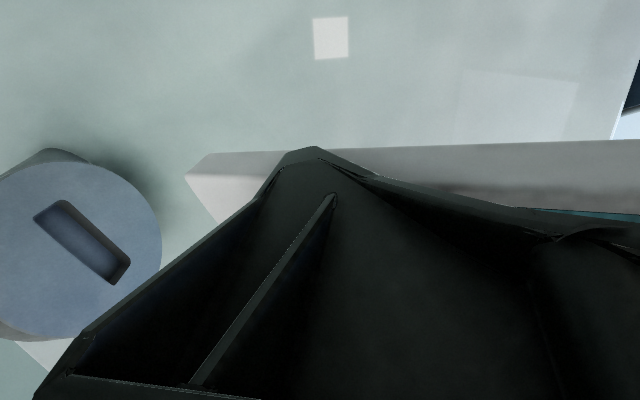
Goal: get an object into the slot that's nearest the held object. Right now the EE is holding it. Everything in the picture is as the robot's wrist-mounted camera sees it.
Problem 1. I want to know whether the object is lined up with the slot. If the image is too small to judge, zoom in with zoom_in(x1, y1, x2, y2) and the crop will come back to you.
zoom_in(0, 30, 350, 380)
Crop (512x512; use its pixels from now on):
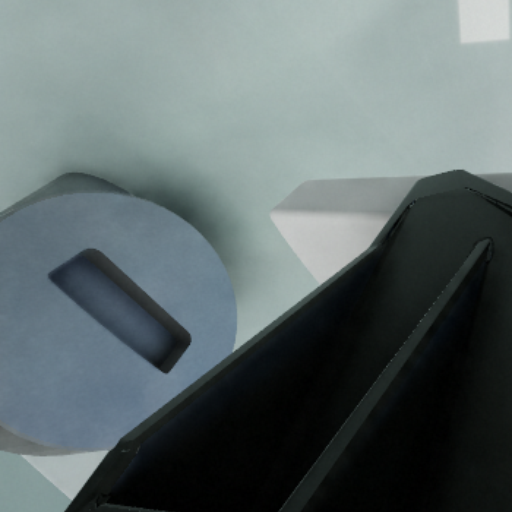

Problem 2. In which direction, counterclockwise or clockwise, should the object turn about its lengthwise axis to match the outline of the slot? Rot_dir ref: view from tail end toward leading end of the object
Clockwise

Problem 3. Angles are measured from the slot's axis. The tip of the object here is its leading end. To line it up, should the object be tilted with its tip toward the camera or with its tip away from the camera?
Tilt it 15° with its tip toward the camera.

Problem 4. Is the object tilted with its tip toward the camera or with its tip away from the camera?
It's tilted 15° with its tip away from the camera.

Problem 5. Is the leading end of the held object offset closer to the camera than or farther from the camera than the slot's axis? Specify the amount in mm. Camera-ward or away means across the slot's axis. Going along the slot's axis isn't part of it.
4 mm farther

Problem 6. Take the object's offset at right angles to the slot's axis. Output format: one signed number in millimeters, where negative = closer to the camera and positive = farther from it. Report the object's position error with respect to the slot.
4

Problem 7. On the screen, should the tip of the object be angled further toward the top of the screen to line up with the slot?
No

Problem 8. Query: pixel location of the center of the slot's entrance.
(129,312)

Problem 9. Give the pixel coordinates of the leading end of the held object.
(328,257)

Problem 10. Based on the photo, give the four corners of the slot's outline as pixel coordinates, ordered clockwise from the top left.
(43,277), (91,242), (196,339), (165,376)

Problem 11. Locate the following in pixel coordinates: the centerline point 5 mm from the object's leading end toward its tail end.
(339,259)

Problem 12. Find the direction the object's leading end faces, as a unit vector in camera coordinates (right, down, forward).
[-0.85, -0.06, 0.53]

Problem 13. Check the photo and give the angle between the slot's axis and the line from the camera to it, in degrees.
32

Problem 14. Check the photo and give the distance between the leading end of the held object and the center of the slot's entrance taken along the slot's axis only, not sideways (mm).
97

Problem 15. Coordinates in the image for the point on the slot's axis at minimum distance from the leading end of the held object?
(320,258)

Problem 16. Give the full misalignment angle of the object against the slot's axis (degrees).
21
